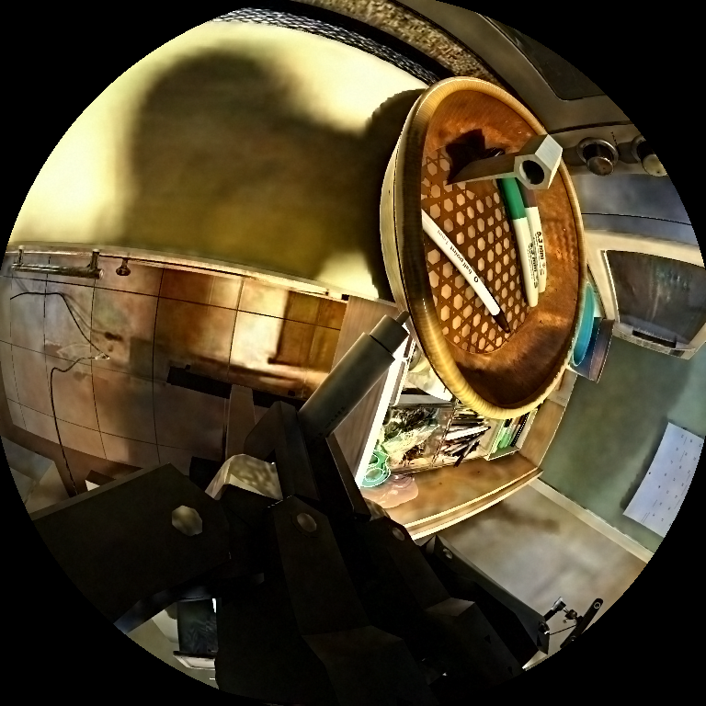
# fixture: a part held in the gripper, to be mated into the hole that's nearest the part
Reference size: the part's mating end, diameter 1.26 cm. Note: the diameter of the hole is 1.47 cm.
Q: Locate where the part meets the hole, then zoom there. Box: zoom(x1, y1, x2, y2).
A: zoom(230, 90, 630, 490)
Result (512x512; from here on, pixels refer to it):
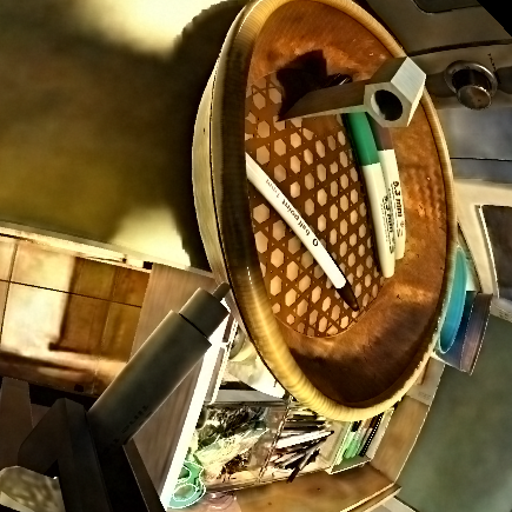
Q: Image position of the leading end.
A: (228,283)
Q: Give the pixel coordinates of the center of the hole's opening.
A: (386,105)
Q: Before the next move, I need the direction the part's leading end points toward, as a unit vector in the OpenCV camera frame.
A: [0.65, -0.76, -0.03]
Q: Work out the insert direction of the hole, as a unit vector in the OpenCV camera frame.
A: [0.64, -0.77, 0.06]
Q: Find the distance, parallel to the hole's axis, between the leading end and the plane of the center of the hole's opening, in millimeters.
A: 112.1 mm
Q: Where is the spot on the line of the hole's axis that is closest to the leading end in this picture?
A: (245,304)
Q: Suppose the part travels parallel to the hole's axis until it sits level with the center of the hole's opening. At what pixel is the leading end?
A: (378,89)
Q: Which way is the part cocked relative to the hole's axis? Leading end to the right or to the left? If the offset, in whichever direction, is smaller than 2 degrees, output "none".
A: none
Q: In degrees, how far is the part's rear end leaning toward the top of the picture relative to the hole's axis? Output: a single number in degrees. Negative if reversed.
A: -5
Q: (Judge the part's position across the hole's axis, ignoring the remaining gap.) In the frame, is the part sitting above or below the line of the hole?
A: Above
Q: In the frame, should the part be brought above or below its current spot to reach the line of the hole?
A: Below
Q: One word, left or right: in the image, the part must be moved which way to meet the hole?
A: right
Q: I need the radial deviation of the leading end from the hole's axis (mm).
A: 7.6 mm
